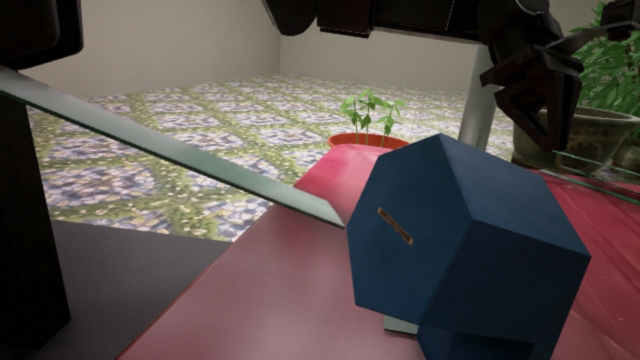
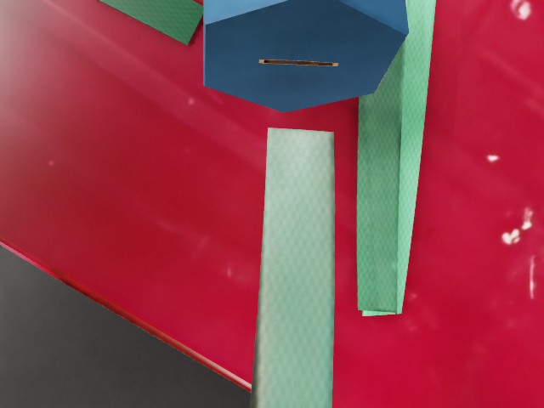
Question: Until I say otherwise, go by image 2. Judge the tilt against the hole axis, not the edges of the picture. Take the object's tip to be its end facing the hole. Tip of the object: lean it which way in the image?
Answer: Left

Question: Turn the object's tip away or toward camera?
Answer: toward

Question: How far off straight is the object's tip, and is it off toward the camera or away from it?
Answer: 6°, away from the camera

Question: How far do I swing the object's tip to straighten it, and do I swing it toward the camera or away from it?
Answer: 6°, toward the camera

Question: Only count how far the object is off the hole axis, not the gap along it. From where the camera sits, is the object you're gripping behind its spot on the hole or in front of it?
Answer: Behind

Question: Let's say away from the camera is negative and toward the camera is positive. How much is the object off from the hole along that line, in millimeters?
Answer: -2 mm

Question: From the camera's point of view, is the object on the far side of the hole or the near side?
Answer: The far side
